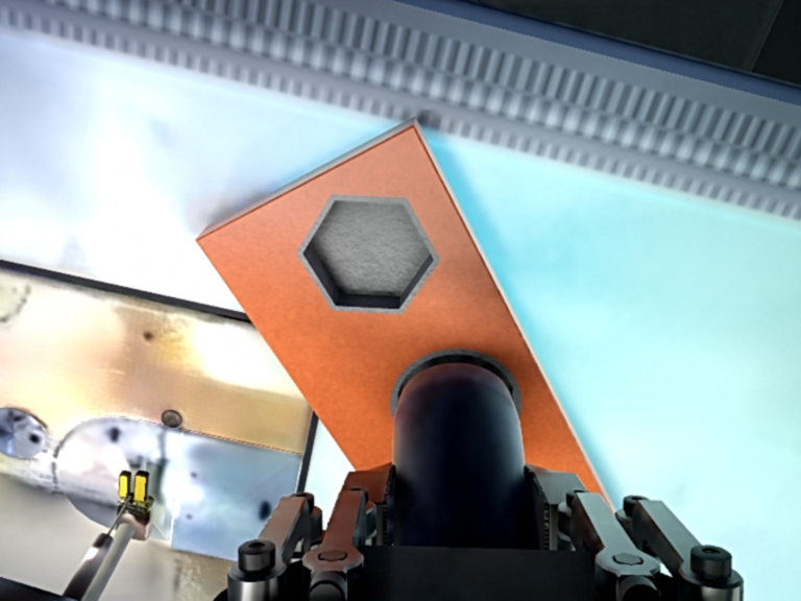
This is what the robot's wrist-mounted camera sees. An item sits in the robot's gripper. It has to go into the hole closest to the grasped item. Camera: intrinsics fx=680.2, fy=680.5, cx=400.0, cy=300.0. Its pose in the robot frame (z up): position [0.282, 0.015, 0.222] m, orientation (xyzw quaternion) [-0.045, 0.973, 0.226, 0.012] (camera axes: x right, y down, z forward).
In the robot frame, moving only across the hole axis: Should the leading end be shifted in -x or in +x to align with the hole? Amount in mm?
1 mm -x

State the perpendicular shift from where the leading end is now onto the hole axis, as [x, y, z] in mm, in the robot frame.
[-0.7, 2.8, 0.0]

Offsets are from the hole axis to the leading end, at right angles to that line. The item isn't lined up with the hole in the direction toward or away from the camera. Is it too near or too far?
Too near

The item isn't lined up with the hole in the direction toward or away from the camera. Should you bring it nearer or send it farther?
Farther

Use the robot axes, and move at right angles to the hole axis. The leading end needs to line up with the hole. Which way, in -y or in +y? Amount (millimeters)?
3 mm +y

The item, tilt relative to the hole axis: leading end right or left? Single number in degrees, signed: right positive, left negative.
0

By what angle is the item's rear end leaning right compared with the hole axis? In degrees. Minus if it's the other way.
0

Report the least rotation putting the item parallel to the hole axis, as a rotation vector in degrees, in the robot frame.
[8, 1, 0]

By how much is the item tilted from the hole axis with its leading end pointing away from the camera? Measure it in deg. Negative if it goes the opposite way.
-9

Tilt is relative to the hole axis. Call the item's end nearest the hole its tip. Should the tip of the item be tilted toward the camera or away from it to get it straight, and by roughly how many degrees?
Away from the camera, 9°

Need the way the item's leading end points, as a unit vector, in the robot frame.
[0.02, -0.15, -0.99]
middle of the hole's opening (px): (455, 405)
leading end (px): (455, 403)
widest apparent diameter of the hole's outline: 119 px
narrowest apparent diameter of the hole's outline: 98 px
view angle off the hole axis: 35°
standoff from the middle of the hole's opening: 3 mm
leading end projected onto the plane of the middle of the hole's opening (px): (454, 399)
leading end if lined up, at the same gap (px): (456, 409)
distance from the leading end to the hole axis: 3 mm
